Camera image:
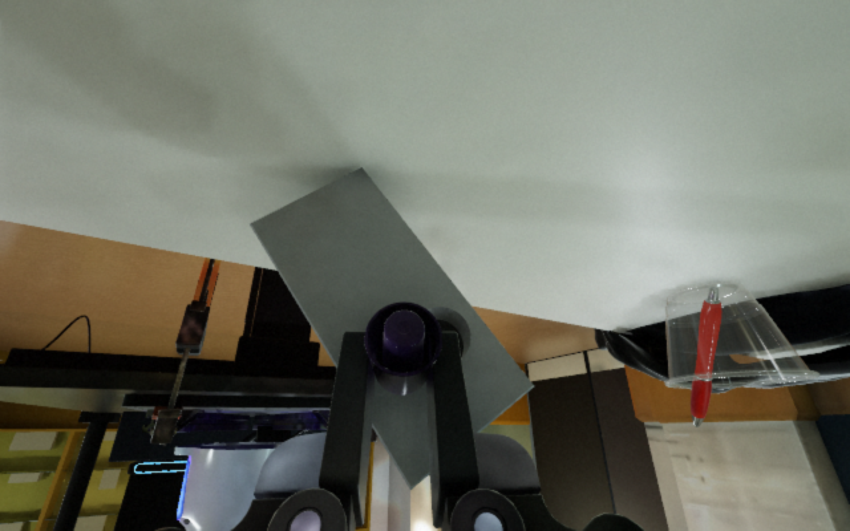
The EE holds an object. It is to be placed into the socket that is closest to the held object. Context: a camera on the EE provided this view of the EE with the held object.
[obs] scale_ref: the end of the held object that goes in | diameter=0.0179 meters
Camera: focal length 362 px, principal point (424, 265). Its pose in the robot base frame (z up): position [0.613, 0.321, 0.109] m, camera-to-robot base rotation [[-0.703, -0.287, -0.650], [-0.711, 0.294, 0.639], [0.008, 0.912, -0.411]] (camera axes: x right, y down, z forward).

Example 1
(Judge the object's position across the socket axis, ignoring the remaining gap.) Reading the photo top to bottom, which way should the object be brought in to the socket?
Toward the top
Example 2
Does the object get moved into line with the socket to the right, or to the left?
right
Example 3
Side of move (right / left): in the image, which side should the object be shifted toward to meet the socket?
Right
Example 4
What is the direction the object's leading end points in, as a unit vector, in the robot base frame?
[-0.65, 0.75, 0.14]
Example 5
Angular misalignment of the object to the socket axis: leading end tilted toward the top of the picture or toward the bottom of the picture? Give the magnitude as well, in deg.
down, 8°
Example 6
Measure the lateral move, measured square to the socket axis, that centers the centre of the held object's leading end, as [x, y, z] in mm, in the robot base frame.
[-10.7, -9.6, -15.1]
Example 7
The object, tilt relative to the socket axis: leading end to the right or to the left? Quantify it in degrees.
left, 1°
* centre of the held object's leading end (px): (402, 366)
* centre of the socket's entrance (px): (441, 335)
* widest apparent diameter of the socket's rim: 60 px
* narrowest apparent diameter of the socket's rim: 58 px
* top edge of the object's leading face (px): (402, 339)
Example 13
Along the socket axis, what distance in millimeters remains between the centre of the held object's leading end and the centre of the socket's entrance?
Hard to tell from nearly end-on: probably 17 to 32 mm. A look from the side would help.
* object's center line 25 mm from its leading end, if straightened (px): (402, 349)
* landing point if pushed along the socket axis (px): (401, 377)
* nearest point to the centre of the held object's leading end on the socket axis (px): (449, 316)
